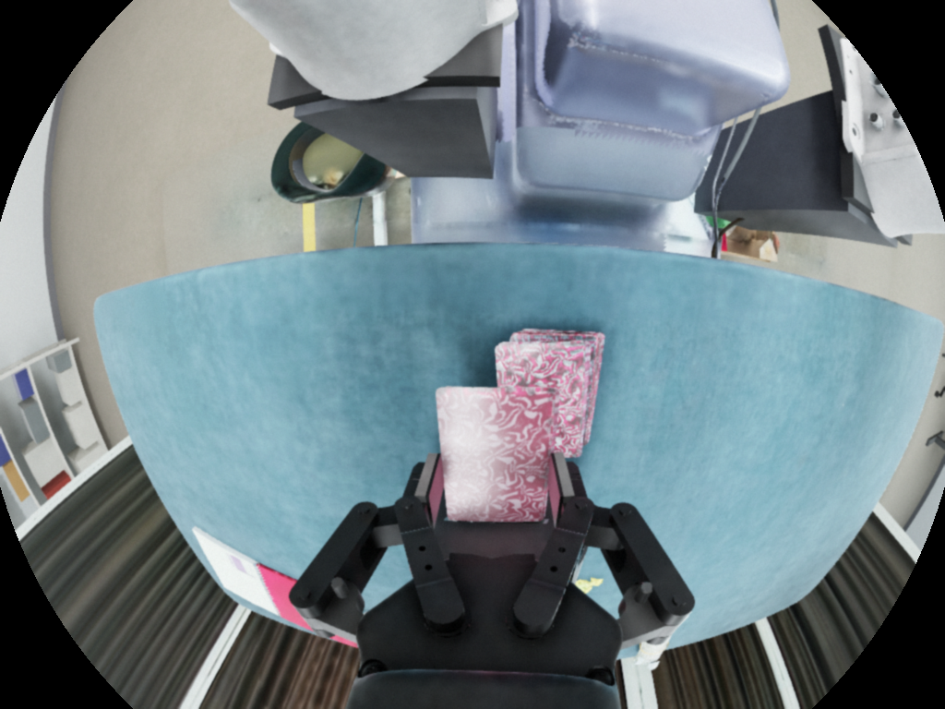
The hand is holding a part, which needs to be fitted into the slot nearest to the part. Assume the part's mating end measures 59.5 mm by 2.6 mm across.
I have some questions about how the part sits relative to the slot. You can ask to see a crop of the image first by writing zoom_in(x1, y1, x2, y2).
zoom_in(360, 330, 590, 560)
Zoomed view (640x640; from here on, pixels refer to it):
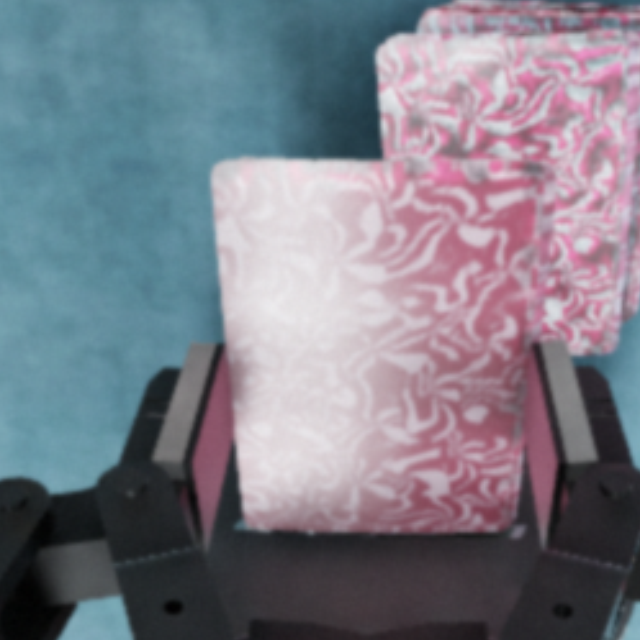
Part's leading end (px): [380, 532]
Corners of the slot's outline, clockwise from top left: [247, 518], [514, 526], [515, 537], [245, 529]
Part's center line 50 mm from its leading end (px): [385, 352]
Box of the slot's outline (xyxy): [245, 518, 515, 537]
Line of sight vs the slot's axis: 42 degrees
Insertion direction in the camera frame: [0.02, 0.94, 0.34]
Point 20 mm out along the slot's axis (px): [382, 469]
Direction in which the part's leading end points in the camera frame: [0.02, 0.95, 0.31]
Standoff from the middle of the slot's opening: 3 mm
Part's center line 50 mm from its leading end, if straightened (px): [385, 356]
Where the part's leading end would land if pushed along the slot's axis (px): [380, 542]
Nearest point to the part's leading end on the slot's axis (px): [380, 521]
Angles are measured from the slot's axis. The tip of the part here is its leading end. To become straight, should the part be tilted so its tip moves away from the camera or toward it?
It should be tilted so its tip moves away from the camera.
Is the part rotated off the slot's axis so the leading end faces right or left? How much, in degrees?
0 degrees
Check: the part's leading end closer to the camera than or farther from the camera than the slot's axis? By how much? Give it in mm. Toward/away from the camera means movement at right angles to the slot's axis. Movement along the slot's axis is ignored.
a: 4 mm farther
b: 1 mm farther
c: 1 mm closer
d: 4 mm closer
d
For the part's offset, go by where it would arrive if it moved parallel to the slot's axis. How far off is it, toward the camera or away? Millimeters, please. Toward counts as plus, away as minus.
+4 mm
